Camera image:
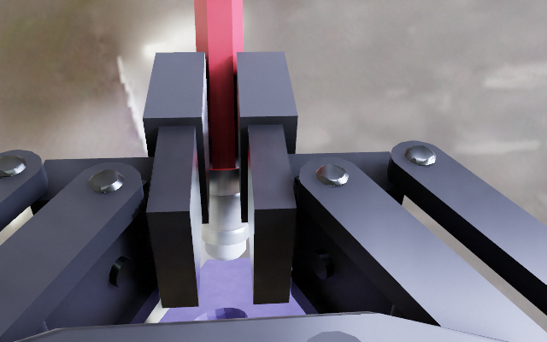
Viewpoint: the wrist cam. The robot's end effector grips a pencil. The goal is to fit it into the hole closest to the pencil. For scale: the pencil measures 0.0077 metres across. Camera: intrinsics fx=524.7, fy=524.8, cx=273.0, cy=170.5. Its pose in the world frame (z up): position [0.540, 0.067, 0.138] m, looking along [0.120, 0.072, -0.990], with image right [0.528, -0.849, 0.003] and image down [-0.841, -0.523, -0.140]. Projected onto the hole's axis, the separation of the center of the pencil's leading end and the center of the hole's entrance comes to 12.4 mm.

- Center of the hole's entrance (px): (218, 323)
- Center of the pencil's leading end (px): (225, 253)
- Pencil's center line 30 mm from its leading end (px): (220, 70)
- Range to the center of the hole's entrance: 9.4 cm
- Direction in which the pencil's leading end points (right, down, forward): [0.00, 0.96, 0.28]
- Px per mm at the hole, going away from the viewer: 3.0
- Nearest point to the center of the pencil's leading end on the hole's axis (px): (204, 258)
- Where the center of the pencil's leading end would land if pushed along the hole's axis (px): (239, 319)
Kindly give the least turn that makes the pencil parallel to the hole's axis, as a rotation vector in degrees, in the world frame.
[-3, -2, 8]
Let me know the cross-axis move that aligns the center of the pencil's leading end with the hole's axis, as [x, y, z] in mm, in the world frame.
[-2.5, 2.6, 0.2]
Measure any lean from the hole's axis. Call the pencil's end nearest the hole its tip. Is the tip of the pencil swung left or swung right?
It's swung left.
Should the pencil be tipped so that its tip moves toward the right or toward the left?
Its tip should move toward the right.
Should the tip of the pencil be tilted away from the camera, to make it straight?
No
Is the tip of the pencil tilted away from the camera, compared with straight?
Yes
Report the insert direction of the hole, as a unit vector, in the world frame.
[-0.68, -0.62, -0.39]
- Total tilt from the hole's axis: 9 degrees
